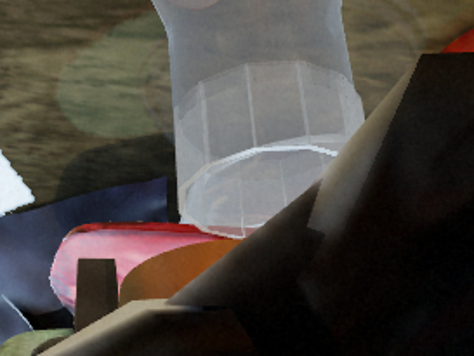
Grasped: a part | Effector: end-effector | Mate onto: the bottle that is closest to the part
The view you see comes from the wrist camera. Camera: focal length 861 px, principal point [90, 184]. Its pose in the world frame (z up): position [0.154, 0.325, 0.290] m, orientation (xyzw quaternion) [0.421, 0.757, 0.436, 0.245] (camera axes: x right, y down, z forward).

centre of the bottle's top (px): [274, 196]
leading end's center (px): [236, 289]
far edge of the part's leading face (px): [242, 329]
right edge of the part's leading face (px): [357, 280]
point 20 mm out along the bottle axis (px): [285, 285]
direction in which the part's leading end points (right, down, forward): [0.01, -0.87, 0.50]
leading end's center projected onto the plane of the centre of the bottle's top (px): [227, 189]
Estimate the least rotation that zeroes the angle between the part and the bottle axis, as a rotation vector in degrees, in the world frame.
[0, 0, 0]
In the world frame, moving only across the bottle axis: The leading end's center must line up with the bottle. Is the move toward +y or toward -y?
+y
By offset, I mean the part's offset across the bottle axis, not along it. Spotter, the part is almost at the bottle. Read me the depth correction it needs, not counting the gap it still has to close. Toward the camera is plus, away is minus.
-4.9 mm
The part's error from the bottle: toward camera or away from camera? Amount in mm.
Toward camera, 4.9 mm.
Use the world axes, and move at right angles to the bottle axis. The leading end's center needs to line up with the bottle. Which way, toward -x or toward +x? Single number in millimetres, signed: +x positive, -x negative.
-3.0
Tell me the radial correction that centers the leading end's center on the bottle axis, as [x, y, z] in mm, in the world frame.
[-3.0, 10.2, 0.0]
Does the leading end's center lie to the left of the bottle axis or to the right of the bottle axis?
left
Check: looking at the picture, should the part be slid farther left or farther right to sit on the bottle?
Farther right
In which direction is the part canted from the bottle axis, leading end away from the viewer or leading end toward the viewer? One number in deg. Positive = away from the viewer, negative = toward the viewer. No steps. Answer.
0
